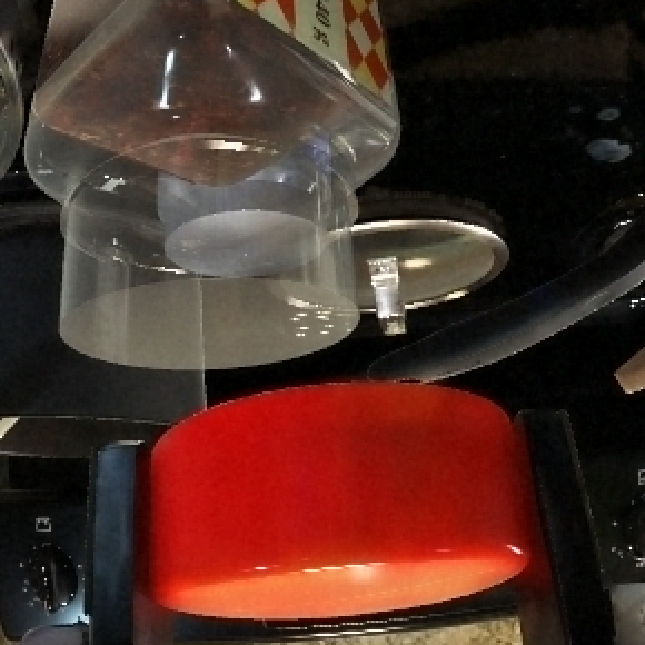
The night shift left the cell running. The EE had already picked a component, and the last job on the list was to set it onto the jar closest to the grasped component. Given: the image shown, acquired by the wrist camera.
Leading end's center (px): (332, 456)
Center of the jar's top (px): (209, 334)
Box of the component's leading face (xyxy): [152, 377, 509, 504]
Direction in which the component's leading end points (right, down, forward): [-0.08, -0.87, 0.49]
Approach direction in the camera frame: [-0.09, -0.96, 0.26]
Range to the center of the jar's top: 11.0 cm
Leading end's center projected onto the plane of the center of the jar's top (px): (320, 322)
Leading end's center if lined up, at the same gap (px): (215, 466)
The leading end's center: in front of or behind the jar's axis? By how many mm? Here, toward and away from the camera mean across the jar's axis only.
3.1 mm in front
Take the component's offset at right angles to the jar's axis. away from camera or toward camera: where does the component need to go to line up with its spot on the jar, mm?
away from camera, 3.1 mm
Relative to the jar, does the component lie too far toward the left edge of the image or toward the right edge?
It lies too far toward the right edge.
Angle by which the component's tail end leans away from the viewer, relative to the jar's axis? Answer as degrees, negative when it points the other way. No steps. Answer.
-14
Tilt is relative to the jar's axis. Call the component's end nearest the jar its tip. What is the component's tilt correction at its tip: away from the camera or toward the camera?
The tip needs 14° toward the camera.
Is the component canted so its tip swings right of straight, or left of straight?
Right
